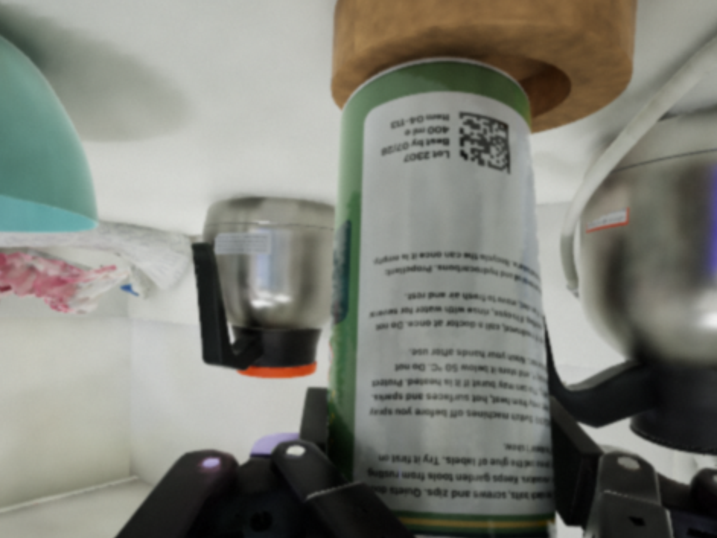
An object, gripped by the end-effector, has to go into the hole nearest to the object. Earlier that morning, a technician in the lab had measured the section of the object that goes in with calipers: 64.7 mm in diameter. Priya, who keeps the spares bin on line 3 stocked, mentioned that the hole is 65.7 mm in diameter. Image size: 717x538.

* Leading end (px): (431, 123)
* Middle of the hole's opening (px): (471, 98)
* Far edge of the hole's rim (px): (466, 128)
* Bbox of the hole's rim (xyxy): [379, 54, 571, 128]
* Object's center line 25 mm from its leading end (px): (432, 187)
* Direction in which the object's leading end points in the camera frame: [0.04, -0.97, 0.25]
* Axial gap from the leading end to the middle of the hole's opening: 11 mm
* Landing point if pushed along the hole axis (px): (433, 91)
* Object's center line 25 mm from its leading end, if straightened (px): (428, 195)

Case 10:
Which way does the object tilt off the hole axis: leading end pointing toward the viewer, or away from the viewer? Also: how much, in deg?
17° away

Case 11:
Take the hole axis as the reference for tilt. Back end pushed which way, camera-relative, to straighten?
Away from the camera.

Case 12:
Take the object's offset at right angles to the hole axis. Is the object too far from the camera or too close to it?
Too close to the camera, by 7 mm.

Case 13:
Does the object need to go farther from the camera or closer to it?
Farther from the camera, by 7 mm.
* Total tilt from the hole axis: 18°
